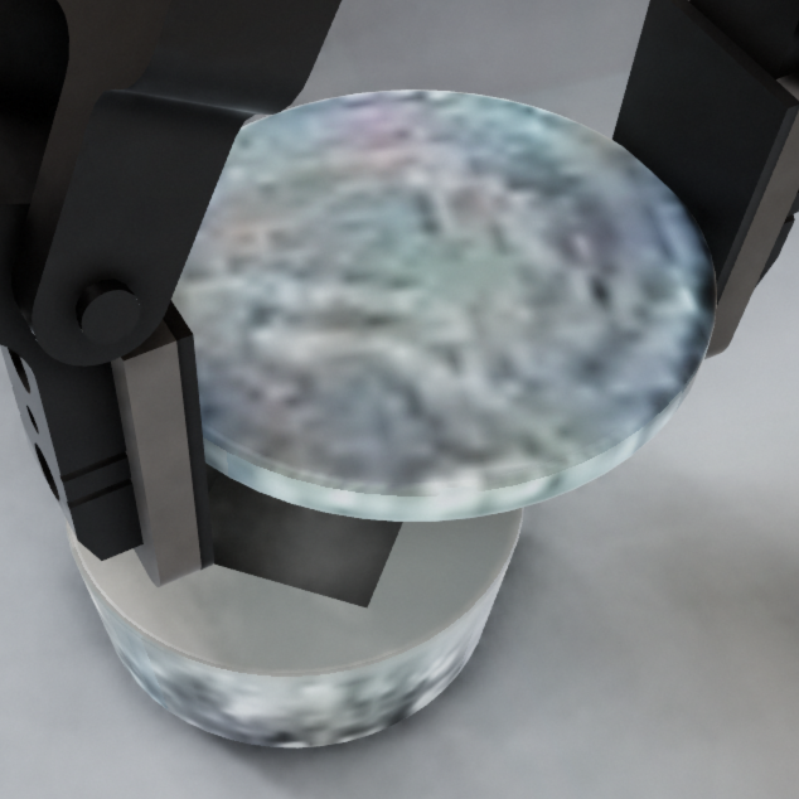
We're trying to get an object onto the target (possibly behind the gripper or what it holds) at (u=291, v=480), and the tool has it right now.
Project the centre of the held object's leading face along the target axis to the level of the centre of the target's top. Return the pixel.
x=393, y=467
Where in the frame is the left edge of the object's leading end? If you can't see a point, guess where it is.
x=119, y=302
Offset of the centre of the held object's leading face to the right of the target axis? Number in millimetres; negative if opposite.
+13.3
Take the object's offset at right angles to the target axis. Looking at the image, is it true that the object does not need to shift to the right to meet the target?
Yes
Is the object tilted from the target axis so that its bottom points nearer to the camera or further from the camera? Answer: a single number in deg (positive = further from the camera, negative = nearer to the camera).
-1
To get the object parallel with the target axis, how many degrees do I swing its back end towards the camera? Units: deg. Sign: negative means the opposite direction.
+1
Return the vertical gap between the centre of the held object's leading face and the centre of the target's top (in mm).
27.2
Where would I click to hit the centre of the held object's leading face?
x=406, y=301
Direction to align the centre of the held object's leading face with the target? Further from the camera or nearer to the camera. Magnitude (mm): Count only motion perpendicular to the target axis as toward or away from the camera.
2.4 mm nearer
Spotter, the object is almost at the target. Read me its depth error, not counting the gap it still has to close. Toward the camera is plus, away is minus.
-2.4 mm
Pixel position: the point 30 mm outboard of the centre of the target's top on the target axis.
x=286, y=296
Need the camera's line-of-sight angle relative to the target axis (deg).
41
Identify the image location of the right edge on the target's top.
x=527, y=482
